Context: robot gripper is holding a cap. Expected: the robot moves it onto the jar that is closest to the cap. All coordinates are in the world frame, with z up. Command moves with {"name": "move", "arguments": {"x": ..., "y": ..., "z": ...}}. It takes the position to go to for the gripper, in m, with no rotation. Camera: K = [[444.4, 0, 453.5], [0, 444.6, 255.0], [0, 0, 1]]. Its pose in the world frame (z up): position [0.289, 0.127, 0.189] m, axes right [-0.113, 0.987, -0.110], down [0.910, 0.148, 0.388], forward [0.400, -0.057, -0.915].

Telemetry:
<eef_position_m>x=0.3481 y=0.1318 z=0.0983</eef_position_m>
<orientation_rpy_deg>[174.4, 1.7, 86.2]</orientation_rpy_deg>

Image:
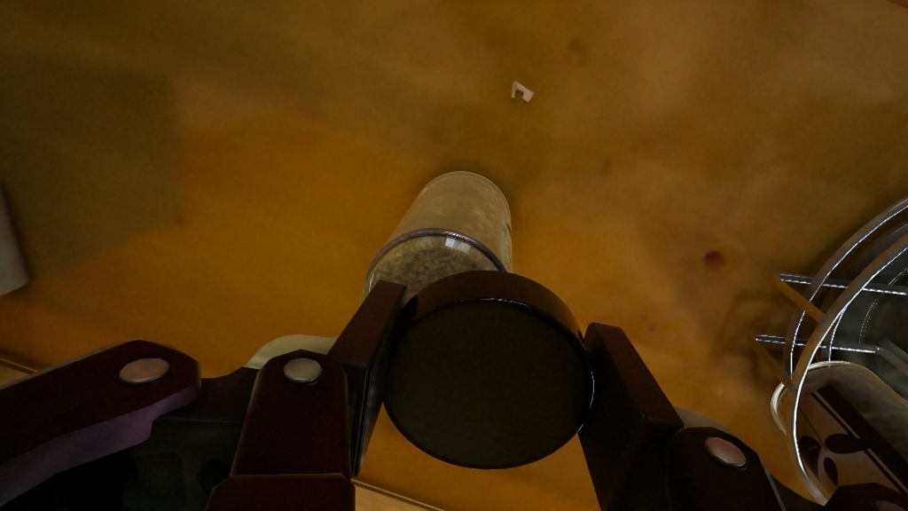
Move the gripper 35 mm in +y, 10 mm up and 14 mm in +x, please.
{"name": "move", "arguments": {"x": 0.3621, "y": 0.1668, "z": 0.1083}}
